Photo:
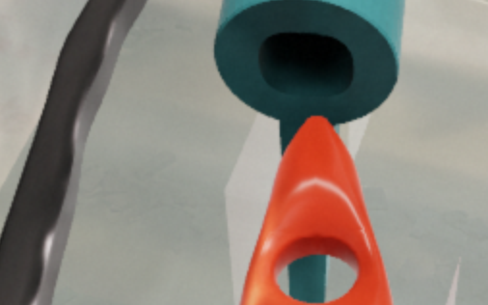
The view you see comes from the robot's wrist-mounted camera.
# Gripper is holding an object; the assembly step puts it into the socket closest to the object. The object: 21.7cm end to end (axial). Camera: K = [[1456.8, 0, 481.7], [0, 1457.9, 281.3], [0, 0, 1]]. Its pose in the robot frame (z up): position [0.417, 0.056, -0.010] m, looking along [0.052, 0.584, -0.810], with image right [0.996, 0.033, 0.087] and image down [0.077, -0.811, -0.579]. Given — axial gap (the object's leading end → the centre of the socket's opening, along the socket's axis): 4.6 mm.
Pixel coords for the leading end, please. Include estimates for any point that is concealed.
(317, 124)

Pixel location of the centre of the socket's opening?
(306, 65)

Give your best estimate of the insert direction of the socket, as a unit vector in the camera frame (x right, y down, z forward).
[0.03, -0.81, 0.58]

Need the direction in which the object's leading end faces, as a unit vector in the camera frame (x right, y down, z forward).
[-0.06, -0.81, 0.58]

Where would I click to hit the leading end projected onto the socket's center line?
(302, 89)

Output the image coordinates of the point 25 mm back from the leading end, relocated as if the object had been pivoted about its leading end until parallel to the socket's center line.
(298, 268)

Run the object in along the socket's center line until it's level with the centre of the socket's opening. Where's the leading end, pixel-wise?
(320, 99)

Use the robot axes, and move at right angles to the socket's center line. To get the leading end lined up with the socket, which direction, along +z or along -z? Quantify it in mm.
+z, 6.7 mm

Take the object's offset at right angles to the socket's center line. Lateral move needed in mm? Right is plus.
-2.6 mm

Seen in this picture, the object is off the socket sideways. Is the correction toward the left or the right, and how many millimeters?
Toward the left, 2.6 mm

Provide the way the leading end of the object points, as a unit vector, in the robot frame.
[-0.09, 1.00, -0.01]

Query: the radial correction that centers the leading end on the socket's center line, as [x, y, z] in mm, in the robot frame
[-2.0, 0.0, 6.7]

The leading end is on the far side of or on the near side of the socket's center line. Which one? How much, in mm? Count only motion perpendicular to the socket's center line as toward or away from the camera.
Far side, 6.5 mm

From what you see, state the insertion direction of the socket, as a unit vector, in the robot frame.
[0.00, 1.00, 0.00]

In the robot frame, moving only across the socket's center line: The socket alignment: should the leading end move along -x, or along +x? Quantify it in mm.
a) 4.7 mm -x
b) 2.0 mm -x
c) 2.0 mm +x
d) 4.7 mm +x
b
